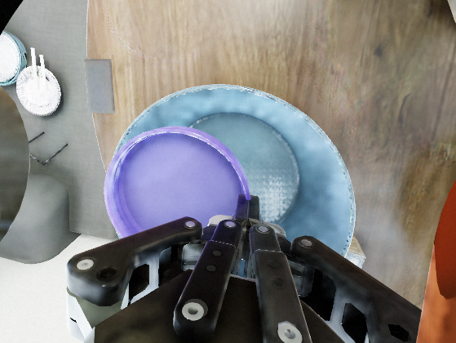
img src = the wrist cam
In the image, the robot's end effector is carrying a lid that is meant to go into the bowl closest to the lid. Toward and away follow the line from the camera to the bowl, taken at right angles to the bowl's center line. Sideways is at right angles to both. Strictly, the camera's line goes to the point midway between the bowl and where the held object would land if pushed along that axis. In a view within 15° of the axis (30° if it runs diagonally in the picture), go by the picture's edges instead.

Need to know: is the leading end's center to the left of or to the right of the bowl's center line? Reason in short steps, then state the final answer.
Leading end at x=180, y=192, bowl at x=220, y=210
Gap along the axis ≈ 11.6 mm
Pushed straight in, it lands at x=185, y=185
Its miss has a component of 41.9 px left
Scale that way ≈ 1.43 px/mm
Offset = 41.9 / 1.43 = 29.3 mm
Final answer: left
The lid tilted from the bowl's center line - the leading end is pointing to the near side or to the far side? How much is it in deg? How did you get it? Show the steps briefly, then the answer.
Leading end at x=180, y=192
10 mm back along its center line: x=176, y=199
If it were straight, that would be at x=176, y=199
The difference has a component of 0.0 px to the near side
At about 1.39 px/mm, that's 0.0 / 1.39 = 0.0 mm
Its back end leans asin(0.0 / 10) = 0° that way
Final answer: 0 degrees
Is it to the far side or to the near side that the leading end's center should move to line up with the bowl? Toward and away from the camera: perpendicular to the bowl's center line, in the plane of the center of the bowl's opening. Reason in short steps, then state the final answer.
Leading end at x=180, y=192, bowl at x=220, y=210
Gap along the axis ≈ 11.6 mm
Pushed straight in, it lands at x=185, y=185
Its miss has a component of 6.3 px to the near side
Scale that way ≈ 1.27 px/mm
Offset = 6.3 / 1.27 = 5.0 mm
Final answer: far side
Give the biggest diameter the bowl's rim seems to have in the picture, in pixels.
245
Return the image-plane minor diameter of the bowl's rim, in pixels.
218
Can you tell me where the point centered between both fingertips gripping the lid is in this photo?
x=247, y=208
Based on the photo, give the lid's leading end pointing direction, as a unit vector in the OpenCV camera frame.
[0.21, -0.21, 0.96]
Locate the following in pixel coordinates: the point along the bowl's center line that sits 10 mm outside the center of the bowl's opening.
x=217, y=217
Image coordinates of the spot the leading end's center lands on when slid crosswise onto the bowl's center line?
x=217, y=219
